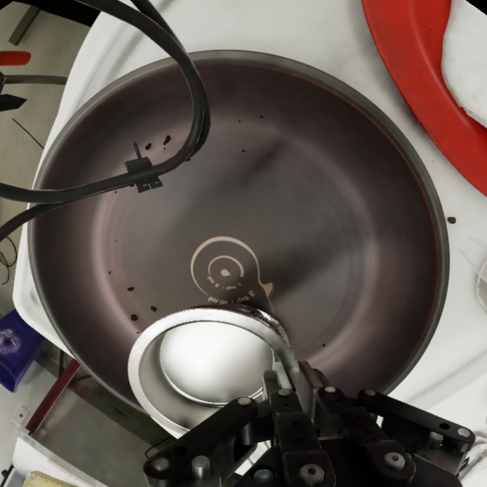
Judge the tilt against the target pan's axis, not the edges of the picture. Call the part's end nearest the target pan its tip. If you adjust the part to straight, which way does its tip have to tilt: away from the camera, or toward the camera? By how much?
Toward the camera, 9 degrees

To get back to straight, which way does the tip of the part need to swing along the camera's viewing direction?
Toward the camera

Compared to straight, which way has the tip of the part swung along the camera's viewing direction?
Away from the camera

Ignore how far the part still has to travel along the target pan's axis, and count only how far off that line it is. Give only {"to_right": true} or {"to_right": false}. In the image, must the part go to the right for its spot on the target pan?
{"to_right": false}

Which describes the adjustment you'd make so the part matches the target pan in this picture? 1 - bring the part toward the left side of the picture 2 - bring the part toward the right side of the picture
1

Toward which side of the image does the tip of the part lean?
Left

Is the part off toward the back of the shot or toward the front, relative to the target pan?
Toward the back

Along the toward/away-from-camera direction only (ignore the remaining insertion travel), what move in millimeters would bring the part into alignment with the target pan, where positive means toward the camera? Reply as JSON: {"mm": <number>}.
{"mm": 20.6}
